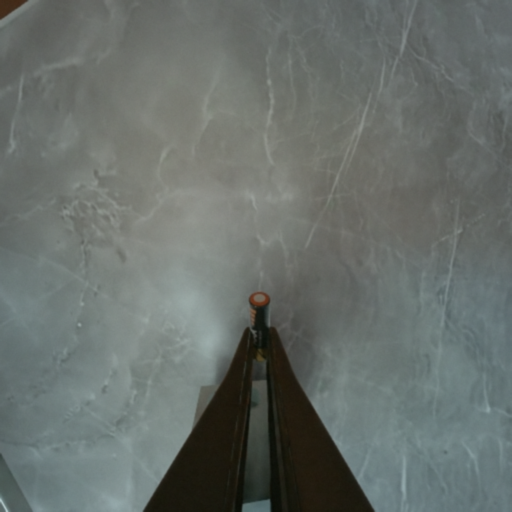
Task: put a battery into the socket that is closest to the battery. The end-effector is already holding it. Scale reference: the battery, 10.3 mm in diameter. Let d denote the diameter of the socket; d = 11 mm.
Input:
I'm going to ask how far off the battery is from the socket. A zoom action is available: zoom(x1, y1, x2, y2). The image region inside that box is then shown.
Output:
zoom(180, 280, 330, 430)
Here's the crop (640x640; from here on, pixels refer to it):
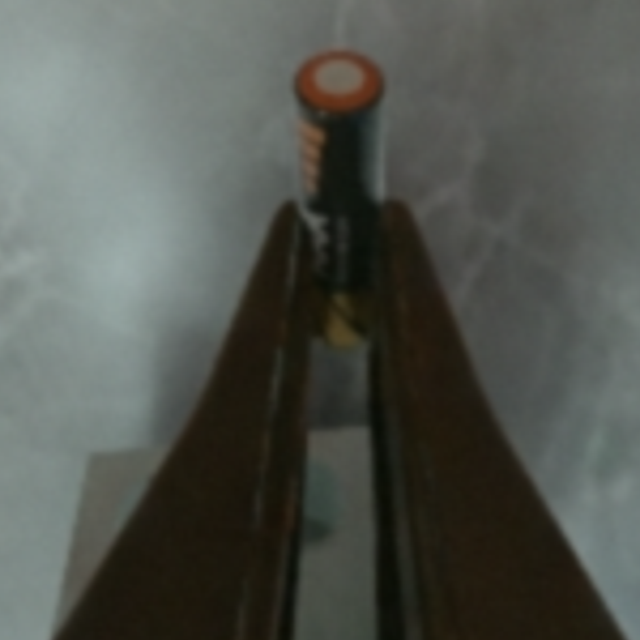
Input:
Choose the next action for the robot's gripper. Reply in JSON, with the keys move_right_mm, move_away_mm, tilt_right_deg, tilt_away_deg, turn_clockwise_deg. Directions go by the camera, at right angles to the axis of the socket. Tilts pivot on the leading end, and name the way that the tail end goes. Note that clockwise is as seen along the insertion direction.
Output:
{"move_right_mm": -4.4, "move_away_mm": -5.4, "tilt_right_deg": 1, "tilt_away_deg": 11, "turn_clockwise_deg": 0}
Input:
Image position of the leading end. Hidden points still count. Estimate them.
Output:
(340, 319)
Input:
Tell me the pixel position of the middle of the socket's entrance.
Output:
(305, 498)
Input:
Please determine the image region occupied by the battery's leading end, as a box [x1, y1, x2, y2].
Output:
[304, 285, 376, 358]
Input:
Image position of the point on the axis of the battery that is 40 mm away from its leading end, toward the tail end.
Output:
(339, 106)
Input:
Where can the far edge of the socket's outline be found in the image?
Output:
(307, 458)
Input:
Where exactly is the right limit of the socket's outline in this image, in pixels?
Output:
(343, 500)
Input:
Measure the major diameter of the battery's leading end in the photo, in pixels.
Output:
73 px
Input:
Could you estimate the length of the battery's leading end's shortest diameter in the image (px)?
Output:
72 px
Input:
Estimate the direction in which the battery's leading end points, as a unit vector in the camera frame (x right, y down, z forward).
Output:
[0.01, 0.88, 0.47]
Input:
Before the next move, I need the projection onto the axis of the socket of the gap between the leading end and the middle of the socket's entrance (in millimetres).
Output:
27.0 mm
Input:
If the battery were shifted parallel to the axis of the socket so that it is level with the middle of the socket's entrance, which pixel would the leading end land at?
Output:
(336, 459)
